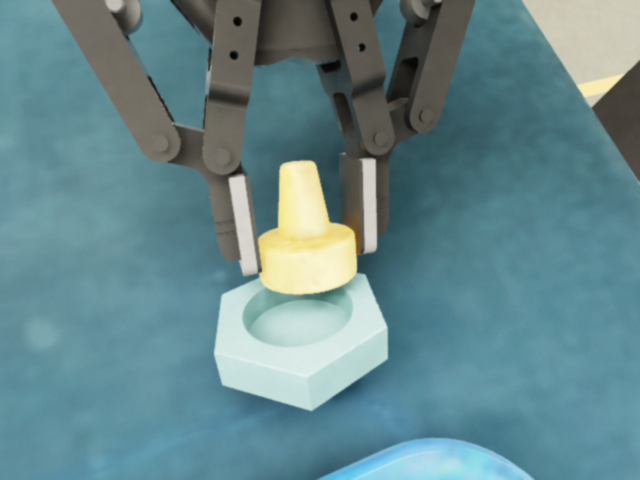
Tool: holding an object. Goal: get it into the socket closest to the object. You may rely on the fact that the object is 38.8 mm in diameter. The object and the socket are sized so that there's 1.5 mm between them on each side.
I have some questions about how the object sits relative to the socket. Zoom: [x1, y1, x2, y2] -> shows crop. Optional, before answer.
[140, 80, 460, 400]
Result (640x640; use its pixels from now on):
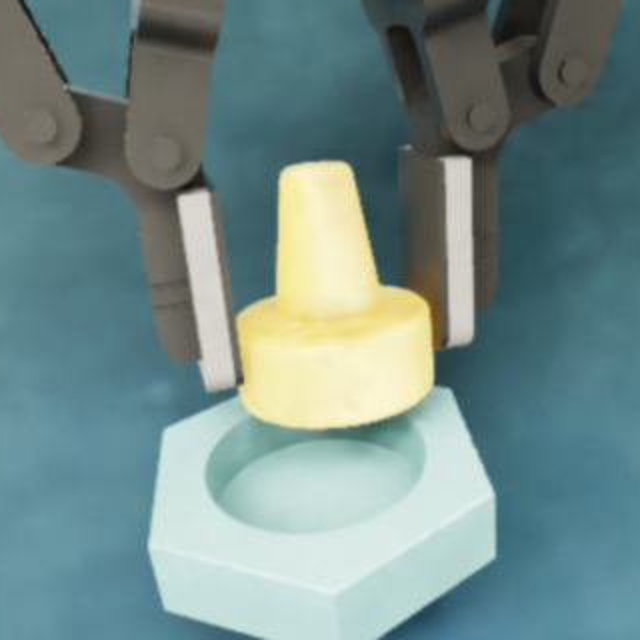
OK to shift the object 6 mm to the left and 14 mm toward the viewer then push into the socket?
Not yet. Swing the object's tail end 10° toward the viewer, pivoting on its leading end. Then make that move, and slide it straight in.
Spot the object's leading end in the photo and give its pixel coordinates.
(337, 390)
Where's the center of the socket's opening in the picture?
(315, 457)
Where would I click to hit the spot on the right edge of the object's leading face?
(432, 379)
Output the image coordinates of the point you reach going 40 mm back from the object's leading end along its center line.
(317, 192)
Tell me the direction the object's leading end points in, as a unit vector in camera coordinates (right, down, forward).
[0.09, 0.95, 0.30]
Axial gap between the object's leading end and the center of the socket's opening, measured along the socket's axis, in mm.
5 mm
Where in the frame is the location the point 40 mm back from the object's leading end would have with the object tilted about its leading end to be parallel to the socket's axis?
(316, 202)
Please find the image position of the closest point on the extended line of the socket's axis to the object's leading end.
(312, 434)
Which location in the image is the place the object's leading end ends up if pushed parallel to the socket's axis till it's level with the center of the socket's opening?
(340, 412)
